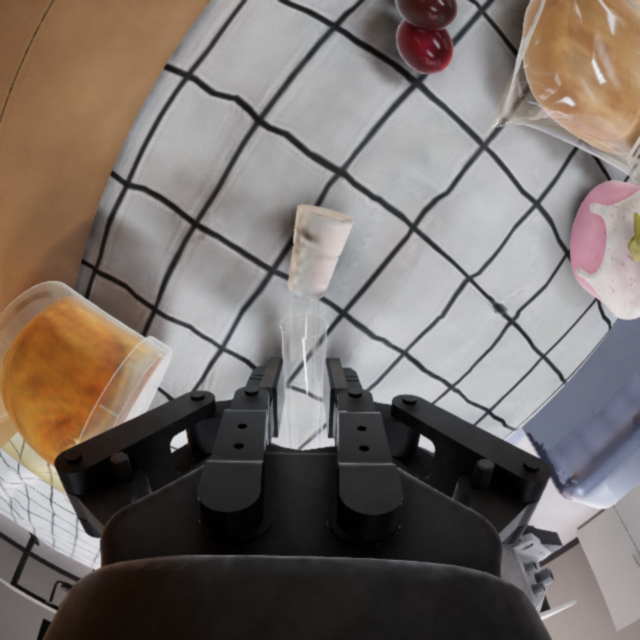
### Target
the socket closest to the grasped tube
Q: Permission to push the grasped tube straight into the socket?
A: No. Tilt the grasped tube's back end 12.6° to the left, pivoting on its leading end. Shift the grasped tube 3 mm nearer to the camera. Then guide it straight in.
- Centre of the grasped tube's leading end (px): [304, 296]
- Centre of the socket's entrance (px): [305, 290]
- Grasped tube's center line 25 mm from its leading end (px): [304, 349]
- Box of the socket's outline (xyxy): [289, 283, 322, 298]
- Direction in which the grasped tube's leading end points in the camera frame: [0.02, -0.89, -0.45]
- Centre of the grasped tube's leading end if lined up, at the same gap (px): [303, 299]
